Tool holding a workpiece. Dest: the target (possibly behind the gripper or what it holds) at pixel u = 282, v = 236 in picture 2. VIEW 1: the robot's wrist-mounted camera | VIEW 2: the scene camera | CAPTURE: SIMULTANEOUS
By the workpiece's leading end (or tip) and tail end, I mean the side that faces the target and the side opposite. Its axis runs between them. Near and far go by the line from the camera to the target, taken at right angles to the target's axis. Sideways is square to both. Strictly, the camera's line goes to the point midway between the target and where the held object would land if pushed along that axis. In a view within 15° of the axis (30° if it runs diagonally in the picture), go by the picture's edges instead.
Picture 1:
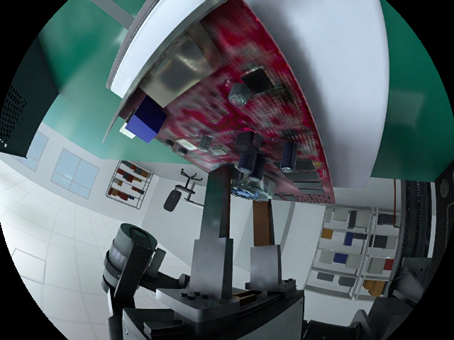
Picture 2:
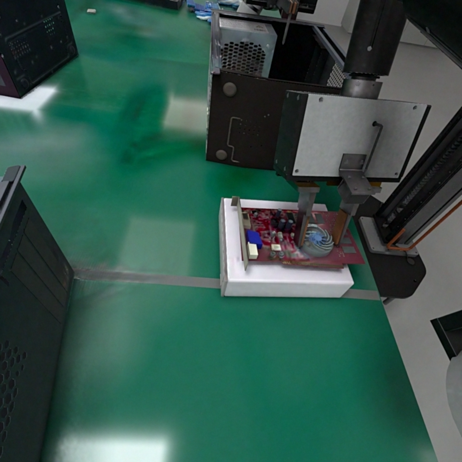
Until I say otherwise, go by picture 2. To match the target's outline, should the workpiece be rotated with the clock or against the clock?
with

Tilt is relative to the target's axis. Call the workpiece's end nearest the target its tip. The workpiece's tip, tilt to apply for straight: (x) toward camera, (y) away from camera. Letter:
y

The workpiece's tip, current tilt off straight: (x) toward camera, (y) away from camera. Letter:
x
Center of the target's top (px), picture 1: (252, 133)
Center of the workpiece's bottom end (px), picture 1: (246, 164)
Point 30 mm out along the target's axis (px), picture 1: (238, 180)
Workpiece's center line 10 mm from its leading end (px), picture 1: (243, 178)
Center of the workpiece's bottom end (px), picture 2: (296, 236)
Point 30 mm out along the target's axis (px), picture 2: (288, 223)
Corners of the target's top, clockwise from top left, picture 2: (221, 197), (325, 203), (354, 283), (224, 280)
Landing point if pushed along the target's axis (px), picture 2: (293, 241)
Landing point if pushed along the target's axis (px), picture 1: (252, 146)
